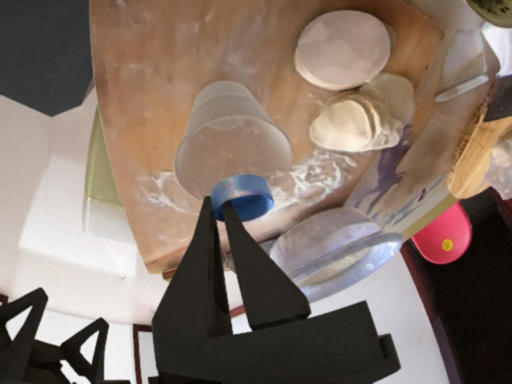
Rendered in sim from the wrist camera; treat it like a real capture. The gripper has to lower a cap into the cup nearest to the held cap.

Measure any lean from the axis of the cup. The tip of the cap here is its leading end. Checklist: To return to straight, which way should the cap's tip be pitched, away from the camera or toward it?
The tip should be pitched 10° away from the camera.

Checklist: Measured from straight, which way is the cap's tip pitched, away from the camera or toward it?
The tip is pitched 10° toward the camera.
